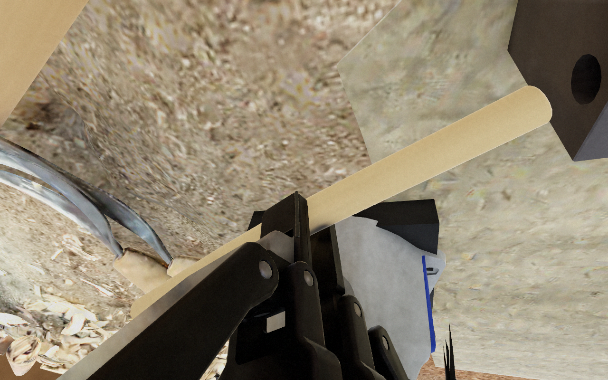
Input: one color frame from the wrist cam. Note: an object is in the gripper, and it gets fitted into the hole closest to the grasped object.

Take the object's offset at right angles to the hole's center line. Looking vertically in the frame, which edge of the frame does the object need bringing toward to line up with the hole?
The top edge

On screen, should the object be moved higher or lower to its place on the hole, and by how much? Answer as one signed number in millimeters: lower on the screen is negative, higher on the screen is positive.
+4.1 mm

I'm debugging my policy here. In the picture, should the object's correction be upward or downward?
Upward

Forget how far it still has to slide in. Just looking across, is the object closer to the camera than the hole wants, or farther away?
closer

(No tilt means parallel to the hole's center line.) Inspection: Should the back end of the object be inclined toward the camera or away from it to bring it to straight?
The back end should be inclined 1.8° toward the camera.

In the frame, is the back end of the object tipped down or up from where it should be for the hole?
down

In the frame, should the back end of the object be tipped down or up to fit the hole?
up
